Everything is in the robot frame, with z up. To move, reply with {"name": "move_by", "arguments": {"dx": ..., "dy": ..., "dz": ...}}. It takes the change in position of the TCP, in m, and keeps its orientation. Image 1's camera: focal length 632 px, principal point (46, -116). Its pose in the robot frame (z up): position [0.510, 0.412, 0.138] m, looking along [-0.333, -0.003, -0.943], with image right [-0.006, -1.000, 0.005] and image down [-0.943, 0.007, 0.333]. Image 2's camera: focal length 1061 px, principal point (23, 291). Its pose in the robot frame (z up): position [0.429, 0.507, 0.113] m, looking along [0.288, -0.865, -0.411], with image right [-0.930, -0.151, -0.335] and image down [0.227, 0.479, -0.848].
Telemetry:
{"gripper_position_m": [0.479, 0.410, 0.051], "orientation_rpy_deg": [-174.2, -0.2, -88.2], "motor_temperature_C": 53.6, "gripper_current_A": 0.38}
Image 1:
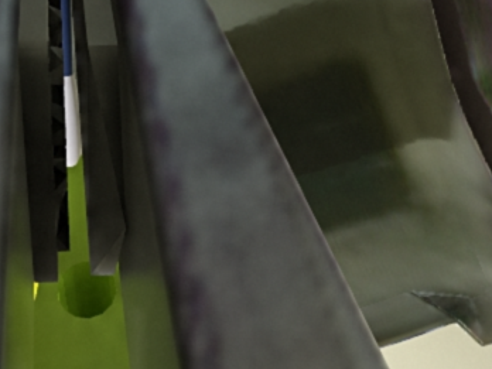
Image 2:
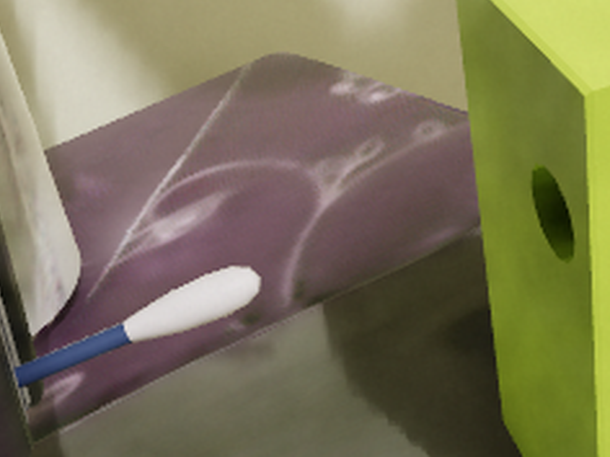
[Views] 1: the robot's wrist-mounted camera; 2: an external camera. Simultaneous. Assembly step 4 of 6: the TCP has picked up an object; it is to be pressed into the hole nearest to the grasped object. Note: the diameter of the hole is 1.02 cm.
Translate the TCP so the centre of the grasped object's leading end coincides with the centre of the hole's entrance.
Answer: {"name": "move_by", "arguments": {"dx": -0.029, "dy": -0.003, "dz": -0.002}}

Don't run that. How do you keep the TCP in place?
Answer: {"name": "move_by", "arguments": {"dx": 0.000, "dy": 0.000, "dz": 0.000}}
